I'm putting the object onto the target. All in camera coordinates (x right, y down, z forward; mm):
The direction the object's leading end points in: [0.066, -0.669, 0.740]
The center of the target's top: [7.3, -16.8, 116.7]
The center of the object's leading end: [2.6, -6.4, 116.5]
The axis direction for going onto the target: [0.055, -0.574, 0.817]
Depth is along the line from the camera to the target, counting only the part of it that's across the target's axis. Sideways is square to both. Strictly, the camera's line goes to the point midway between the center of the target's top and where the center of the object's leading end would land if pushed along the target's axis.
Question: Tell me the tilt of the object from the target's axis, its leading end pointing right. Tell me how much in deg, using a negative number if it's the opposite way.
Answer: 1

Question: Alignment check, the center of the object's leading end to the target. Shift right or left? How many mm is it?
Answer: right, 4.2 mm

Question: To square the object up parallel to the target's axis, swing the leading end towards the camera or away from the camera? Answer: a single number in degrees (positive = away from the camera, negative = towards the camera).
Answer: 7

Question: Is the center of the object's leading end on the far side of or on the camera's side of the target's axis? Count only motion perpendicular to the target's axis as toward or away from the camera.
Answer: far side
